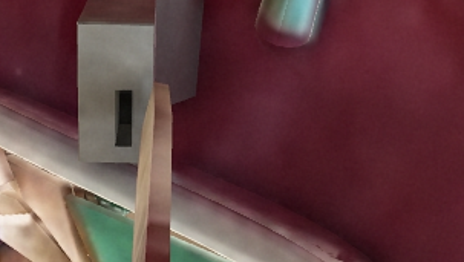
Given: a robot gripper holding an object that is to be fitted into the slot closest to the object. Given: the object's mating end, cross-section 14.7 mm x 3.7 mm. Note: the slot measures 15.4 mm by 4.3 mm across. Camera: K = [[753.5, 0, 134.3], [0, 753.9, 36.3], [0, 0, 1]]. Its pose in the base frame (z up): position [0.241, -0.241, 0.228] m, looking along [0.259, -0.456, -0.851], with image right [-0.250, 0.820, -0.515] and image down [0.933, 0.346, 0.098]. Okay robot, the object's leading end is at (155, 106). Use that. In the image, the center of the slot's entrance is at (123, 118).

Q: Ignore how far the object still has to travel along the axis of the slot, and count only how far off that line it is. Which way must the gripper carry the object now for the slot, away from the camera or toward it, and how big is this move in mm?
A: Away from the camera, 6.5 mm.
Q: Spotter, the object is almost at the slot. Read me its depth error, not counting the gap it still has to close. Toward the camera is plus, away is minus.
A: +6.5 mm
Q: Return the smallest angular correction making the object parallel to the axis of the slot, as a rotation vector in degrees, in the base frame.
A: [0, -1, 0]
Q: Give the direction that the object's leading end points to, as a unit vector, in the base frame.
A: [-0.01, -0.50, -0.87]
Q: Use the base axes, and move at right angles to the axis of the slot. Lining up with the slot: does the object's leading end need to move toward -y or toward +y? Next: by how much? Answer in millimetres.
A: 5.5 mm -y
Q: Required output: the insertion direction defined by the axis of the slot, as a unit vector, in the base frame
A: [0.00, -0.50, -0.87]
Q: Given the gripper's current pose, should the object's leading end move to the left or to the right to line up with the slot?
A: Left
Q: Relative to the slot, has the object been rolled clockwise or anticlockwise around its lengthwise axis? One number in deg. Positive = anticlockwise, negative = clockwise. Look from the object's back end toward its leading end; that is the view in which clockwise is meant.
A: -12.6
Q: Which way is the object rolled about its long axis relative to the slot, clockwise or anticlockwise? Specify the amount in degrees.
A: 12.6° clockwise
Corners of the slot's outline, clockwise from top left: (115, 89), (132, 90), (131, 146), (115, 146)
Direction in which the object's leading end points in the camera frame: [0.04, -0.27, 0.96]
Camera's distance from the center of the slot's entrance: 19.3 cm
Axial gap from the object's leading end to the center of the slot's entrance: 6.7 mm
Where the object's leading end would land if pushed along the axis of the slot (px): (155, 97)
